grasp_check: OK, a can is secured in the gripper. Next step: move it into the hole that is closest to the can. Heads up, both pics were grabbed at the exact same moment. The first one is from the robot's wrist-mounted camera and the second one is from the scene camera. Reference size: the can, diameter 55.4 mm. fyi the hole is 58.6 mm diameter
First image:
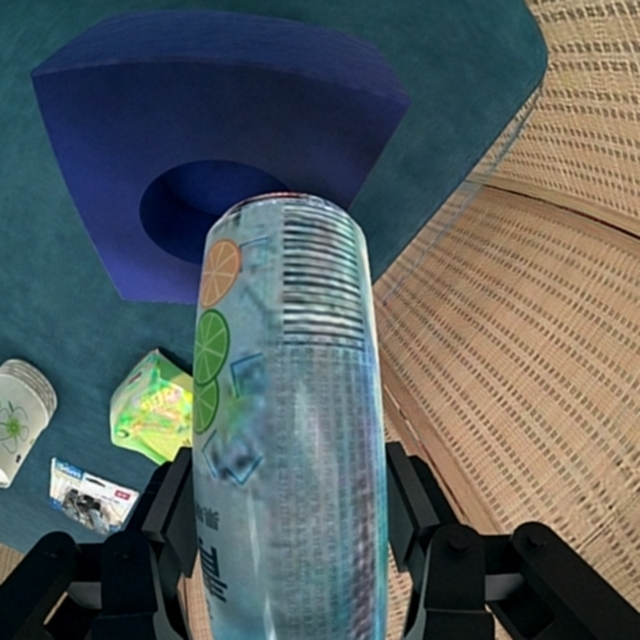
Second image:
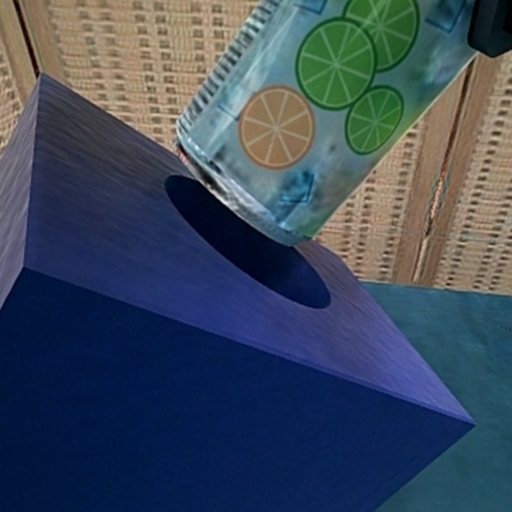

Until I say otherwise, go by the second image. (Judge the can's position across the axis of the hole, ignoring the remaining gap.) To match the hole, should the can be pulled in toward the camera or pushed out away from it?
Pulled in
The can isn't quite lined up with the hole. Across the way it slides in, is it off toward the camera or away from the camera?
away
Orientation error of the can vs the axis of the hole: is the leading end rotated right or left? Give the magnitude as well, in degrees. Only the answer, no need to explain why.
left, 3.0 degrees
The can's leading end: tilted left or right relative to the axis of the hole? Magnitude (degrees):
left, 3.0 degrees
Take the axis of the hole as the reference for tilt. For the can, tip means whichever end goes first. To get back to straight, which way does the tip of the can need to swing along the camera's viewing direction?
Away from the camera
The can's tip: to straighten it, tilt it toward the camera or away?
Away, by 1.9°.
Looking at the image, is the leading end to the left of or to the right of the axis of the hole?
left
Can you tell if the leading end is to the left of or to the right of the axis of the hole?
left
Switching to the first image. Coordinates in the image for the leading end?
(285, 237)
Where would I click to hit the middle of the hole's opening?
(219, 224)
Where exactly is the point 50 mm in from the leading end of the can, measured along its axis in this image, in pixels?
(286, 380)
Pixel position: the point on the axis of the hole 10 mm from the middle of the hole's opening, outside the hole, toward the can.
(216, 247)
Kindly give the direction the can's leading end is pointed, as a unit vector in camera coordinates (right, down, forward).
[-0.04, -0.95, 0.32]
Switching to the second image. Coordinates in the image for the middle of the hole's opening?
(253, 240)
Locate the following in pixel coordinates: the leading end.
(237, 196)
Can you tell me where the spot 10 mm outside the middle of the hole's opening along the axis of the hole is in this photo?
(274, 212)
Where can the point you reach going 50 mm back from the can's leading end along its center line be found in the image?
(342, 63)
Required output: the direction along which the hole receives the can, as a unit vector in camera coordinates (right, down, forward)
[-0.61, 0.71, 0.35]
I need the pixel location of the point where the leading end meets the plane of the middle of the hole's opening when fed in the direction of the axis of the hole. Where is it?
(232, 203)
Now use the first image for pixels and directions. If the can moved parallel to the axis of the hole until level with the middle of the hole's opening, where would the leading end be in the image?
(285, 231)
